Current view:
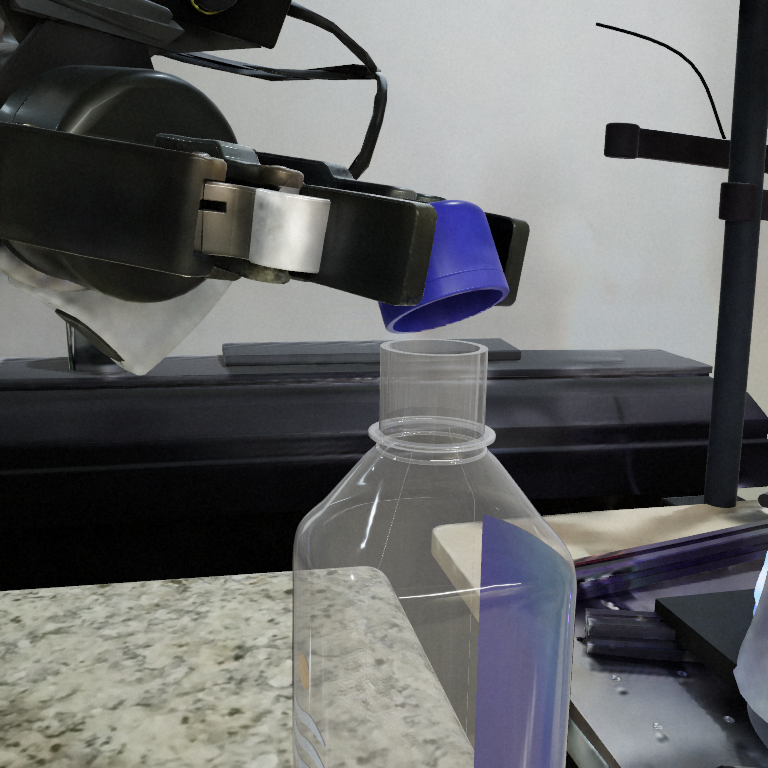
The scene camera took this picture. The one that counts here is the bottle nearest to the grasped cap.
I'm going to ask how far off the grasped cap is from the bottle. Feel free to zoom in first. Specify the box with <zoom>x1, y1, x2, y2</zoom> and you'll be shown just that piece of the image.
<zoom>320, 180, 580, 440</zoom>
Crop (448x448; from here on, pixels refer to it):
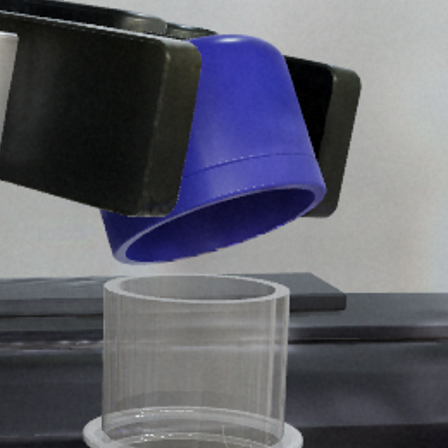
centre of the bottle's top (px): (196, 287)
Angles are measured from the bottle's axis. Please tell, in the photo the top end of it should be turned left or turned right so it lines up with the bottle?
right
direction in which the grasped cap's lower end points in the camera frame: [0.28, 0.95, -0.16]
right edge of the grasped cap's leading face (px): (326, 195)
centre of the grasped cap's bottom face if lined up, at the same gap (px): (198, 226)
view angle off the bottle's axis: 81 deg
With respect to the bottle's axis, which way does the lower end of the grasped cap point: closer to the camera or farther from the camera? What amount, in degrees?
20 deg closer
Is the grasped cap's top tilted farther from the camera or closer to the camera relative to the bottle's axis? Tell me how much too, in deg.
20 deg farther
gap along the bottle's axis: 8.3 mm
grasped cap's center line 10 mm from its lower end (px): (198, 158)
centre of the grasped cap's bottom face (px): (219, 226)
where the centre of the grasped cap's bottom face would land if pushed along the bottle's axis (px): (217, 287)
